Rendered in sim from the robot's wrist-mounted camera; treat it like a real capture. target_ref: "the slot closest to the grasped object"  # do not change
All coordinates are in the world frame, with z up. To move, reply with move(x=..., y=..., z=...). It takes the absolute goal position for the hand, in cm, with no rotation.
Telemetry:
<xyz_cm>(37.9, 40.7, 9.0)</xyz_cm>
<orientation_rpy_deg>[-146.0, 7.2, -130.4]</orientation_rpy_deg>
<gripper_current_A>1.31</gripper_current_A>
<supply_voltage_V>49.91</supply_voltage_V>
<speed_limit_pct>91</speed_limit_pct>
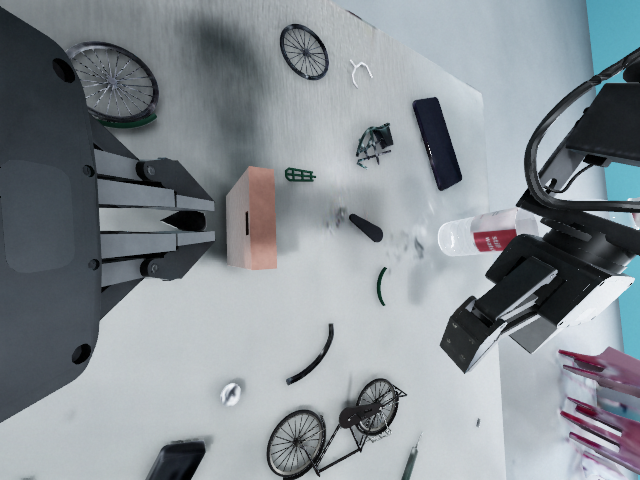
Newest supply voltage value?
49.91 V
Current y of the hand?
40.7 cm
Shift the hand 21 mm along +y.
move(x=37.9, y=42.8, z=9.0)
